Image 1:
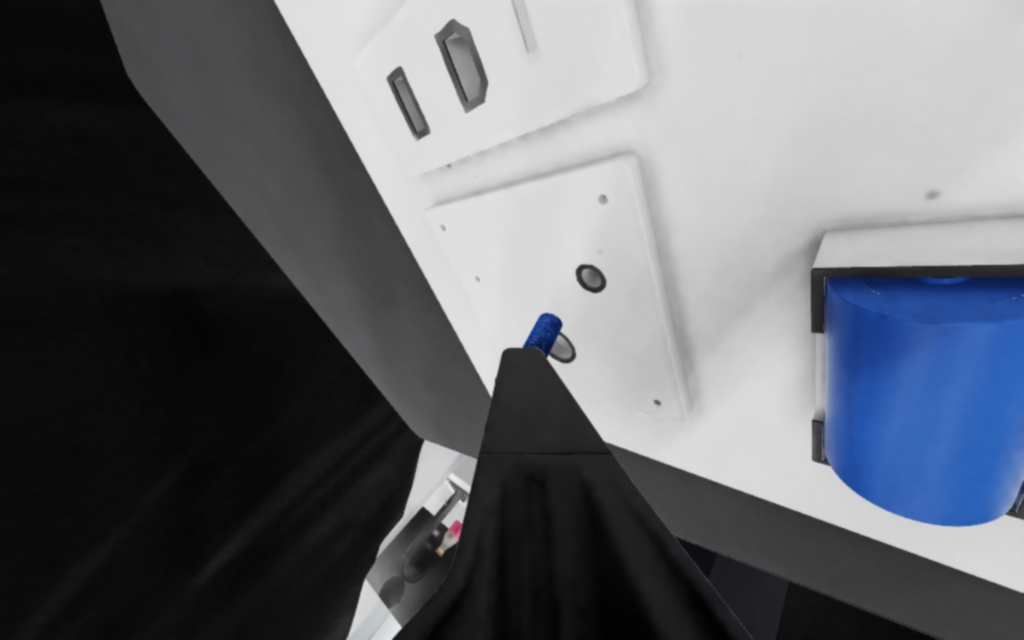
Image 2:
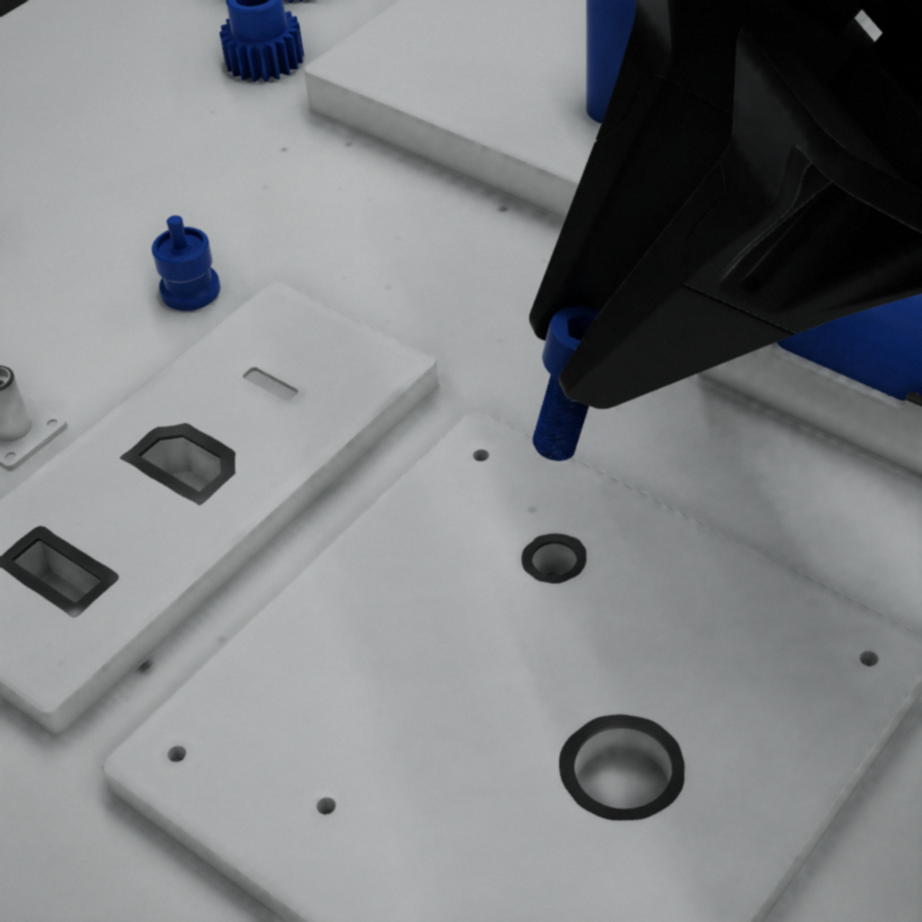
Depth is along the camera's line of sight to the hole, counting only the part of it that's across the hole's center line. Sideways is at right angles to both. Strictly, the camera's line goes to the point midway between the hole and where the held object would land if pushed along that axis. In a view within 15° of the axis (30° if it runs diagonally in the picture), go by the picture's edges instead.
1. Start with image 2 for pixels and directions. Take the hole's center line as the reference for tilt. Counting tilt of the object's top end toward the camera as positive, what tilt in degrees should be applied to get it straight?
2°
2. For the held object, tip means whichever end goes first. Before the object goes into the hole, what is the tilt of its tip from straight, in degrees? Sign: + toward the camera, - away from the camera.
+2°
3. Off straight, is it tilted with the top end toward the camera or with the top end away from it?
Top away
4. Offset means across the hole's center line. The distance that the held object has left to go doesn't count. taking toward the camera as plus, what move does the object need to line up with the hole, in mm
+3 mm
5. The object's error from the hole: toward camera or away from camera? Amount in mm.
Away from camera, 3 mm.
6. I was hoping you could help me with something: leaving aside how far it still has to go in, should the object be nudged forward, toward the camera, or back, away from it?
forward
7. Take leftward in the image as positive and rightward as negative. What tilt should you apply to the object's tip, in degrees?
-12°
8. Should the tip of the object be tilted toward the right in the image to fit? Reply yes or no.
yes
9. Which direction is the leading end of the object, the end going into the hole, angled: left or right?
left
